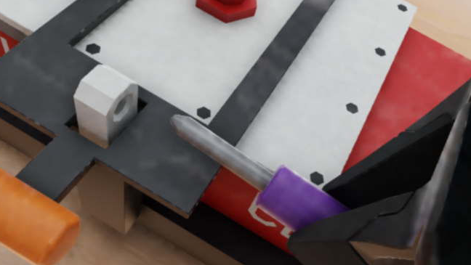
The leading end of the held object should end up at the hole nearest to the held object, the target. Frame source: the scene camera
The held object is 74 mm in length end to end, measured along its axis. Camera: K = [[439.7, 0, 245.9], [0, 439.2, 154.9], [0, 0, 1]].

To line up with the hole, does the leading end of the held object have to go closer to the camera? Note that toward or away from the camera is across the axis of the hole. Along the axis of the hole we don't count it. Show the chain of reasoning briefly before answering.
Leading end at (172, 117), hole at (123, 107)
Gap along the axis ≈ 16.7 mm
Pushed straight in, it lands at (124, 89)
Its miss has a component of 8.0 px closer to the camera
Scale that way ≈ 1.21 px/mm
Offset = 8.0 / 1.21 = 6.6 mm
=> No
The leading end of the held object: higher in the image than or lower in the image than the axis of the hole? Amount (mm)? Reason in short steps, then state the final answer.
Leading end at (172, 117), hole at (123, 107)
Gap along the axis ≈ 16.7 mm
Pushed straight in, it lands at (124, 89)
Its miss has a component of 15.8 px up in the image
Scale that way ≈ 3.28 px/mm
Offset = 15.8 / 3.28 = 4.8 mm
=> Higher, 4.8 mm
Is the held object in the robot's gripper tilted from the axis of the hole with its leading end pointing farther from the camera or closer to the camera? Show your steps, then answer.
Leading end at (172, 117)
50 mm back along its center line: (312, 213)
If it were straight, that would be at (319, 204)
The difference has a component of 1.4 px farther from the camera
At about 0.46 px/mm, that's 1.4 / 0.46 = 3.0 mm
Its tail end leans asin(3.0 / 50) = 3° that way, so its leading end points closer to the camera
=> Closer
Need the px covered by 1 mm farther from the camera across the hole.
1.2
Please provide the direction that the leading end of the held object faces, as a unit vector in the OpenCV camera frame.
[-0.83, -0.56, 0.00]
